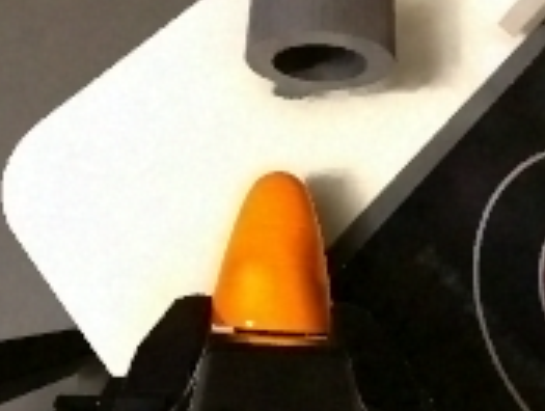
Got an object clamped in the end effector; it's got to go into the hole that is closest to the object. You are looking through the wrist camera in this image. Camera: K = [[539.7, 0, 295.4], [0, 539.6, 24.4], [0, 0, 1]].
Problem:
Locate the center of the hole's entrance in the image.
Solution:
[319, 64]
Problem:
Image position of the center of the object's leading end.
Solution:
[280, 171]
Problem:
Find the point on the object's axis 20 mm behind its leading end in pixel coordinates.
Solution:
[276, 235]
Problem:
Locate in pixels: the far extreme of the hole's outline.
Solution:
[317, 81]
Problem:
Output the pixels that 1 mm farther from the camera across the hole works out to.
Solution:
1.1
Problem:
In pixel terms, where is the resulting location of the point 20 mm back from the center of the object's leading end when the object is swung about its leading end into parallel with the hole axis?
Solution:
[276, 235]
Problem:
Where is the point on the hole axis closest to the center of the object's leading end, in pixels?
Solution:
[316, 164]
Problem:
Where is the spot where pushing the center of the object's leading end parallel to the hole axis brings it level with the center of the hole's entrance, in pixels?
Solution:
[286, 78]
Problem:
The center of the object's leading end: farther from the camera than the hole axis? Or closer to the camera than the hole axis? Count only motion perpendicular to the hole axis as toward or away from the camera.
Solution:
farther
